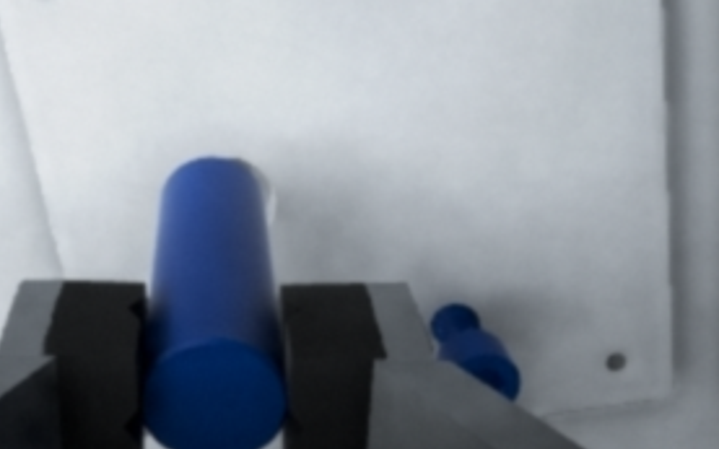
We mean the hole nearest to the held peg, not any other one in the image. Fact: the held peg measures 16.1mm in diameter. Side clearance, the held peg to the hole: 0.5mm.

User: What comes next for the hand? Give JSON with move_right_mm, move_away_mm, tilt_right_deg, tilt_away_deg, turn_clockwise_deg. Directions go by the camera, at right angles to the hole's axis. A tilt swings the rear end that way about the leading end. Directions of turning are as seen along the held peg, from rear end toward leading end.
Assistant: {"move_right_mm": 2.5, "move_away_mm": 10.6, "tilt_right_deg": 0, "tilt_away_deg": -1, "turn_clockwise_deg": 0}

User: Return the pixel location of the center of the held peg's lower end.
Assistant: (212, 203)

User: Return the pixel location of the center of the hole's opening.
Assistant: (227, 203)

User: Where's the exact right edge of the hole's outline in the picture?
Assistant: (275, 201)

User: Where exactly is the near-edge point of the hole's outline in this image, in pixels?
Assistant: (225, 158)

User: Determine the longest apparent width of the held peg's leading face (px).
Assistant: 105

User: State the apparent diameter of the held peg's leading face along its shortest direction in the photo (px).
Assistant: 94

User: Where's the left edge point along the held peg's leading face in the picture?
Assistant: (159, 205)

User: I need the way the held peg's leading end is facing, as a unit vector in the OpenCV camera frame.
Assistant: [0.04, -0.35, 0.94]

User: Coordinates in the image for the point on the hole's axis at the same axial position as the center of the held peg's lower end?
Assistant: (230, 264)

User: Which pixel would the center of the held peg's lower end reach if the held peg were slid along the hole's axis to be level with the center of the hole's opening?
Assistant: (211, 148)

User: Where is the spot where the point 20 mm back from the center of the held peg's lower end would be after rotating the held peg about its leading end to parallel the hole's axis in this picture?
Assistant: (213, 265)
